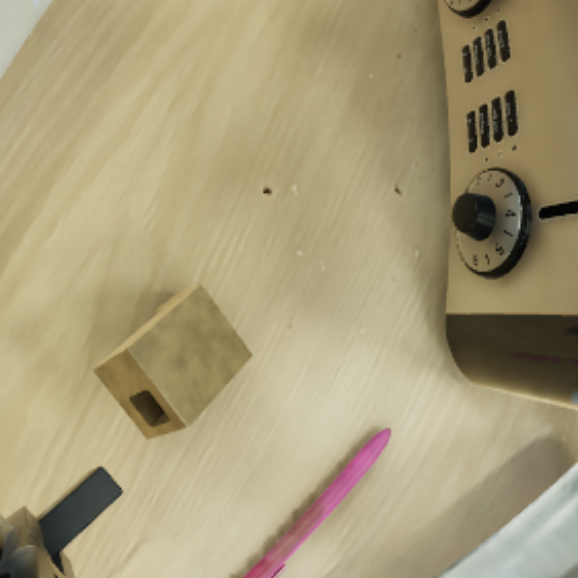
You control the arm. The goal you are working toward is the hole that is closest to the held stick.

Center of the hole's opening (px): (149, 409)
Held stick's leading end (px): (108, 479)
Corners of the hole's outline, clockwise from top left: (127, 397), (147, 388), (171, 420), (150, 427)
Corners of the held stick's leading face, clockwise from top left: (91, 468), (102, 463), (125, 491), (113, 495)
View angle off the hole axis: 58°
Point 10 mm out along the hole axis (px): (131, 427)
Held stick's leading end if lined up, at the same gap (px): (92, 464)
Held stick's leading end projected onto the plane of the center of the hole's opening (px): (163, 422)

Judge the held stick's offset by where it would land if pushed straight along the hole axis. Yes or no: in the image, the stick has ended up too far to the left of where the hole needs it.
No

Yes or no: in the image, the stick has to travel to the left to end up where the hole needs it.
Yes

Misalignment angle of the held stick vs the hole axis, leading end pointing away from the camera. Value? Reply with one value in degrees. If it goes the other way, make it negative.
-5

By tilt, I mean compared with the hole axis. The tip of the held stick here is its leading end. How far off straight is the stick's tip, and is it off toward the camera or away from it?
5°, toward the camera
